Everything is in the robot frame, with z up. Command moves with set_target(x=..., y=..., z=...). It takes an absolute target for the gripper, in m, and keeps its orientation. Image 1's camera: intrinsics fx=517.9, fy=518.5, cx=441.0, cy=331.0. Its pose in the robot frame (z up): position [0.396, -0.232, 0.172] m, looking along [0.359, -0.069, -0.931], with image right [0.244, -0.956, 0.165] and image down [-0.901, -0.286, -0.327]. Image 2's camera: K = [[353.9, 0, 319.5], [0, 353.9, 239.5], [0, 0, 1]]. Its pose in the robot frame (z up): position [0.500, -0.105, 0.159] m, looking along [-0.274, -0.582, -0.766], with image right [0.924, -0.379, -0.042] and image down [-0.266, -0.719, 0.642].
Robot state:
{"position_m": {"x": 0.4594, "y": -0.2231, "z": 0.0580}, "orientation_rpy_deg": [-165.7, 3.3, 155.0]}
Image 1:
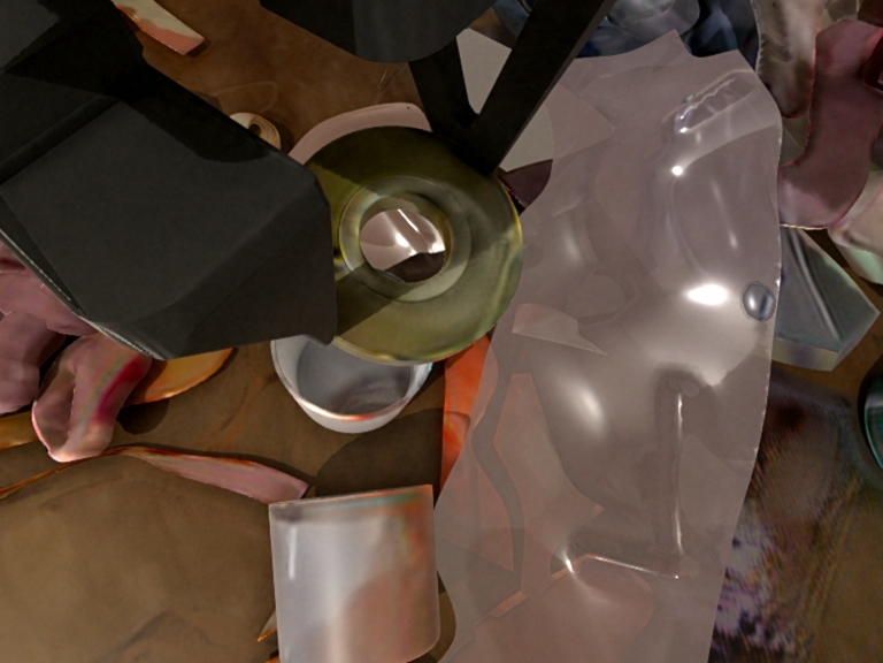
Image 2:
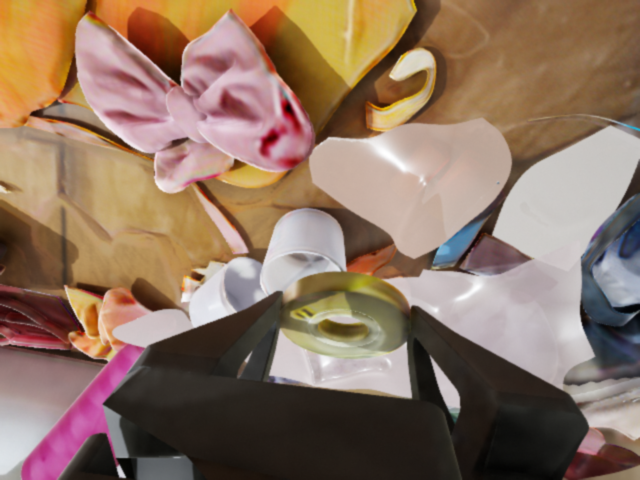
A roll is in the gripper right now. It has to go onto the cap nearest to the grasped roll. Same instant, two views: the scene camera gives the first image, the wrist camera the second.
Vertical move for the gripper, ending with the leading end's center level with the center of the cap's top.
set_target(x=0.4594, y=-0.2231, z=0.0403)
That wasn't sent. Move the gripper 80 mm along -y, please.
set_target(x=0.4594, y=-0.3031, z=0.0580)
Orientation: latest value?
[-165.7, 3.3, 155.0]
